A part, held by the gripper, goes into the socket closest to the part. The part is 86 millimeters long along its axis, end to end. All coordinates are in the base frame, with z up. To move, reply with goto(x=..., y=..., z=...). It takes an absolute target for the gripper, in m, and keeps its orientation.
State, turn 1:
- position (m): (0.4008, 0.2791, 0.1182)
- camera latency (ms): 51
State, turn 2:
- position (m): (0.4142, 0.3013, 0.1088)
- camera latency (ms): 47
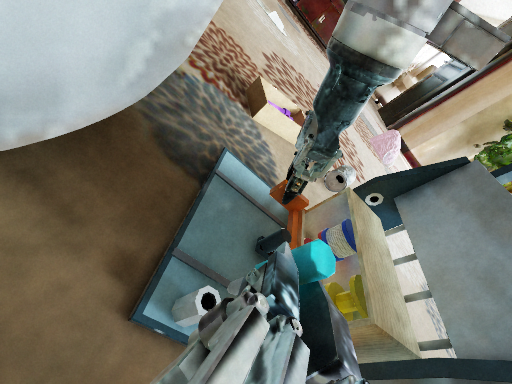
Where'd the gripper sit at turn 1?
(0.4008, 0.2791, 0.1182)

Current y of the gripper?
0.3013
